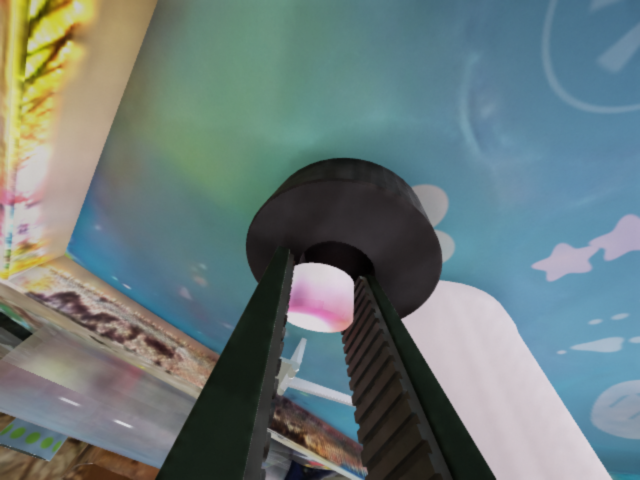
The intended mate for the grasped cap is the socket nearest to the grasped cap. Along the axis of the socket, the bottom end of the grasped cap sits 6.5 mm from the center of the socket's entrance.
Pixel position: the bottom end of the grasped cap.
(320, 281)

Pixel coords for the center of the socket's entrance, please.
(336, 272)

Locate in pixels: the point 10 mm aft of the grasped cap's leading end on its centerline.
(317, 305)

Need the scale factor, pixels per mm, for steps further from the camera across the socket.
1.7

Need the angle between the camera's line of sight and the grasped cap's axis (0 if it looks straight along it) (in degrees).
61.3

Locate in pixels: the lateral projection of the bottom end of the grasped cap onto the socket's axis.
(334, 283)

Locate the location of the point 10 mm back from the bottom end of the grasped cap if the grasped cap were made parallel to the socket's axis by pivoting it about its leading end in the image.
(316, 301)

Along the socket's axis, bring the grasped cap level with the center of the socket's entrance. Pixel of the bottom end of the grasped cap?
(323, 271)

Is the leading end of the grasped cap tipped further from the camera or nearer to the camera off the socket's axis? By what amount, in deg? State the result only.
14.6 degrees nearer

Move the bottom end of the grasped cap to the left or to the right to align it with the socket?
right

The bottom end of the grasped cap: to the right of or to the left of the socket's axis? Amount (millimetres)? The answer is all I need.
6 mm left

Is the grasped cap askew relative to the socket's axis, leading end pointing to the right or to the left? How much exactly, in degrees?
3.6 degrees left
